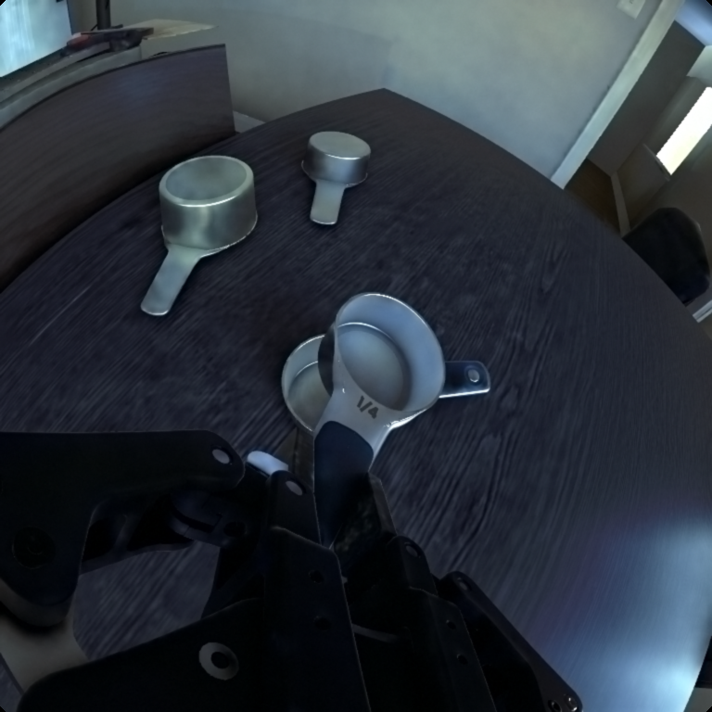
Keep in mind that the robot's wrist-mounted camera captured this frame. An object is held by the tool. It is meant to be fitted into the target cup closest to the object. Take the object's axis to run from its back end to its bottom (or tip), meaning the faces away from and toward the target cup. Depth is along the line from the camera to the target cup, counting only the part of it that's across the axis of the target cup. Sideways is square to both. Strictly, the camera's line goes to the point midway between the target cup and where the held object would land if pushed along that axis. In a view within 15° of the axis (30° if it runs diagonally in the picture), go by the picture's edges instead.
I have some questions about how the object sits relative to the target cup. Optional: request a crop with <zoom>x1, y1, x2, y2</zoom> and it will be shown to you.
<zoom>220, 280, 460, 520</zoom>
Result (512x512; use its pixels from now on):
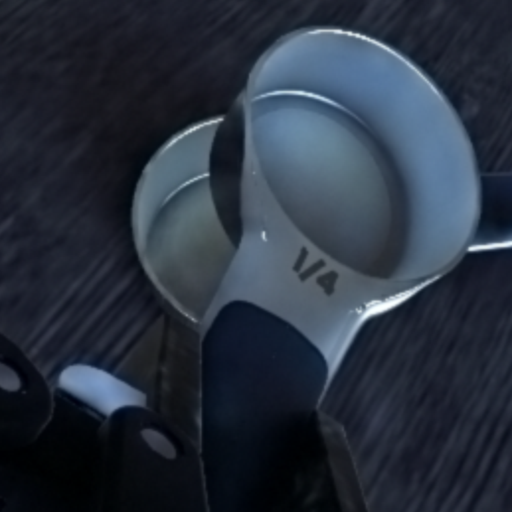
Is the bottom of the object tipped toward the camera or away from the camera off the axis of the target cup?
Toward
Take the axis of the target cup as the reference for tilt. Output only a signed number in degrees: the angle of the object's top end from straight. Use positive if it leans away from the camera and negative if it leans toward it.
7
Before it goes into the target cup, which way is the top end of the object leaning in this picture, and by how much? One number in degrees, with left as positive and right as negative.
-15°
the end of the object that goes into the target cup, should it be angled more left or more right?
right
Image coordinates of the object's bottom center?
(313, 192)
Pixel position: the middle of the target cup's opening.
(255, 218)
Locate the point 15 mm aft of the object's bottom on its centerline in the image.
(348, 166)
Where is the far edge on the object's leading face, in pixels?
(348, 113)
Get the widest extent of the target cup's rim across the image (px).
233
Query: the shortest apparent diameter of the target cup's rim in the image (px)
210
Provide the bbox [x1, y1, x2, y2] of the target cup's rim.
[138, 118, 367, 331]
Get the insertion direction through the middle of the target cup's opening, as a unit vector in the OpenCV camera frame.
[-0.22, 0.46, 0.86]
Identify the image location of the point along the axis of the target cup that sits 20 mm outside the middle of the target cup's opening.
(270, 186)
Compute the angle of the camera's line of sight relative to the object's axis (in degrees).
40
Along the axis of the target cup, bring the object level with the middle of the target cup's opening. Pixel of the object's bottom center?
(287, 236)
